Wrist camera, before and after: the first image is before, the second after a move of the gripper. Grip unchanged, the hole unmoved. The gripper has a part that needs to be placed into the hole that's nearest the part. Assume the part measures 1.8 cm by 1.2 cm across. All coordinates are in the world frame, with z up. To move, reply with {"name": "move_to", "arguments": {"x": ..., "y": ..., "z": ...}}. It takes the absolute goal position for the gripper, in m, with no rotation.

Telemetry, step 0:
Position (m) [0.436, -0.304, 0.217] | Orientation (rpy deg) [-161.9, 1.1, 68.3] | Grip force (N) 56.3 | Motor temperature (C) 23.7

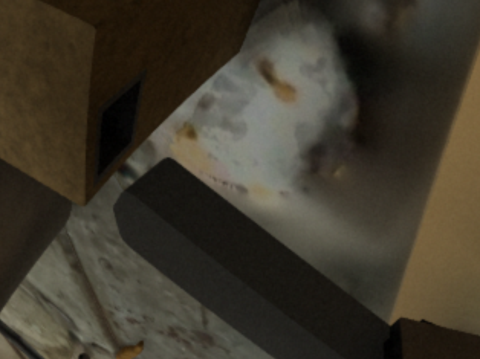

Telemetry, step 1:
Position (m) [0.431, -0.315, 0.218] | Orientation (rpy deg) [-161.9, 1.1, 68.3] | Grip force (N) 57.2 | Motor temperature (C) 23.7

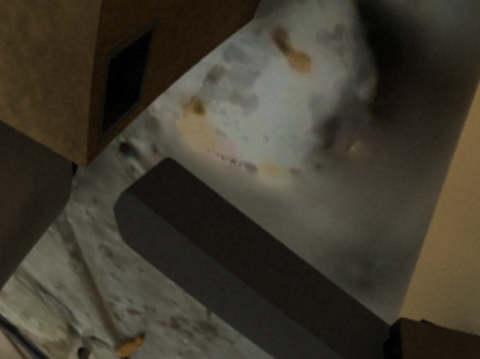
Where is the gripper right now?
[0.431, -0.315, 0.218]

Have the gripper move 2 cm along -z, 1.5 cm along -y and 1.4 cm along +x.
{"name": "move_to", "arguments": {"x": 0.445, "y": -0.330, "z": 0.198}}

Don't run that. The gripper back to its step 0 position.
{"name": "move_to", "arguments": {"x": 0.436, "y": -0.304, "z": 0.217}}
